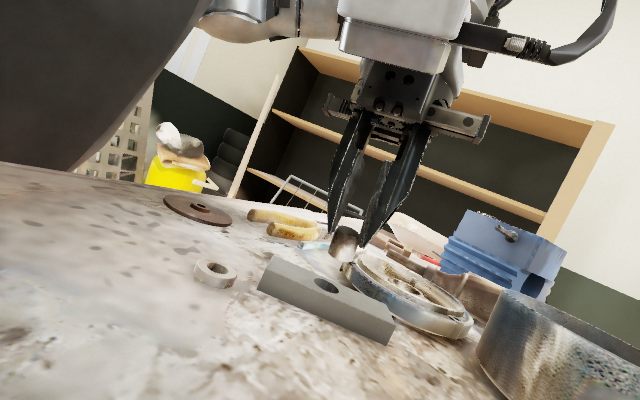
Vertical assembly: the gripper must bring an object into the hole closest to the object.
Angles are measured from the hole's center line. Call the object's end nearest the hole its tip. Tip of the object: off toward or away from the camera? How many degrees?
Away, 10°

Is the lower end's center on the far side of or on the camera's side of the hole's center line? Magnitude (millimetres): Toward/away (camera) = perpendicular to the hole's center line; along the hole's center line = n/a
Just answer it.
far side, 0.8 mm

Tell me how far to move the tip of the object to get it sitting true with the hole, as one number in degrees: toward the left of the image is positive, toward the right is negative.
5°

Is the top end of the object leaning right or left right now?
Left
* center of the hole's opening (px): (326, 285)
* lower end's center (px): (340, 255)
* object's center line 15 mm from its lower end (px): (348, 233)
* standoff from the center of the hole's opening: 21.0 mm
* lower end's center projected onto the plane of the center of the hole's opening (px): (326, 285)
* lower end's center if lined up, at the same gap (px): (340, 255)
